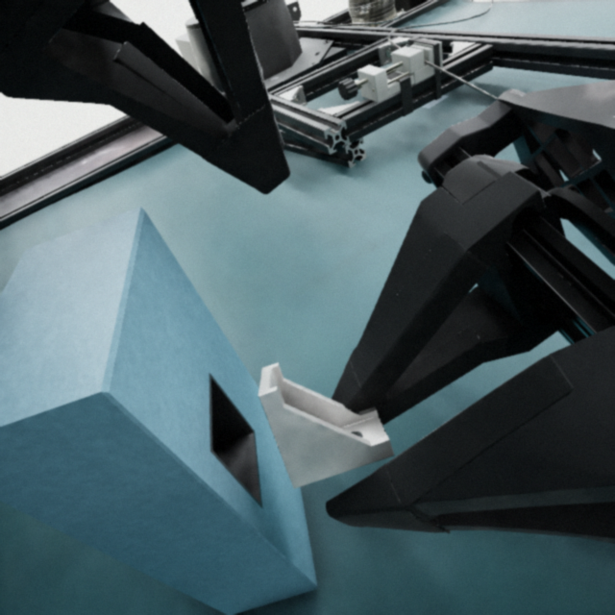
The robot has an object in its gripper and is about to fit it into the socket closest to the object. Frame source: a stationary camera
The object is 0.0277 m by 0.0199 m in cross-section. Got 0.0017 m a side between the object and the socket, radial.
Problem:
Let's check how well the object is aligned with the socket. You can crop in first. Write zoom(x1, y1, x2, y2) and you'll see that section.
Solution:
zoom(120, 300, 410, 590)
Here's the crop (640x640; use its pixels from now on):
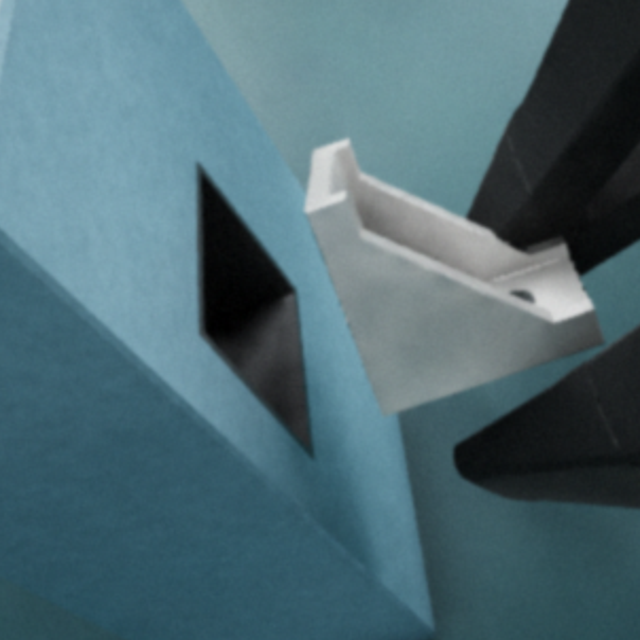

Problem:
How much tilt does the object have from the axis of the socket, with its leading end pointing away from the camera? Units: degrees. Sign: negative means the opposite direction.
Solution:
-2

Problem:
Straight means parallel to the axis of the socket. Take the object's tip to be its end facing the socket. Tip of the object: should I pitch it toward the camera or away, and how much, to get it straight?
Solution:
Away, 2°

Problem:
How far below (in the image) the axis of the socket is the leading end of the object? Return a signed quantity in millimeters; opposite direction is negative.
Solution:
-1

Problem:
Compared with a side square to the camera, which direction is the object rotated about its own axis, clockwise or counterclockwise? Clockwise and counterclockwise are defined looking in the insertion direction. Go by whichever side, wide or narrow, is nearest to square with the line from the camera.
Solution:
counterclockwise

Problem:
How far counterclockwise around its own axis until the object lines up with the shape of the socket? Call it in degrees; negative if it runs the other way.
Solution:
28

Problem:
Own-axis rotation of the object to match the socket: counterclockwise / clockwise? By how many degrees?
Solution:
28° counterclockwise

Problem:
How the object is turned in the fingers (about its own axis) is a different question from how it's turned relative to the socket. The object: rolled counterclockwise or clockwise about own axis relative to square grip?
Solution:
clockwise

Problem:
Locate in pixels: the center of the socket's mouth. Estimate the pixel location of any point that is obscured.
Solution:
(256, 310)

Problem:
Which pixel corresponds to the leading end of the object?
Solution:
(345, 276)

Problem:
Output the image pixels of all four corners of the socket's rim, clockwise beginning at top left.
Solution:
(201, 167), (294, 291), (309, 448), (204, 337)

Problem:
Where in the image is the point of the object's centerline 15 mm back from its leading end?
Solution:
(460, 239)

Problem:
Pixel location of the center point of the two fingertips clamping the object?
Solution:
(470, 381)

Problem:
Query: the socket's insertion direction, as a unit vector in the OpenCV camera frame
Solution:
[-0.94, 0.33, 0.06]

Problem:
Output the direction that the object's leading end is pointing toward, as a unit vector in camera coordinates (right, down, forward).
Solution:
[-0.95, 0.31, 0.03]

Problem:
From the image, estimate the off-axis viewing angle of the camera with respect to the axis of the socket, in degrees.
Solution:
72

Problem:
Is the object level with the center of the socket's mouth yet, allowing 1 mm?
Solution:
no

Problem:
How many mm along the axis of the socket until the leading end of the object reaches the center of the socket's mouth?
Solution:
12 mm

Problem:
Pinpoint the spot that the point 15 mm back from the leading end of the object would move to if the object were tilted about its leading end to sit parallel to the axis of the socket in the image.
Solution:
(460, 238)

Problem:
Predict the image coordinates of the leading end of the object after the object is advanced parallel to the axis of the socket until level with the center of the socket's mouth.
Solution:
(255, 306)
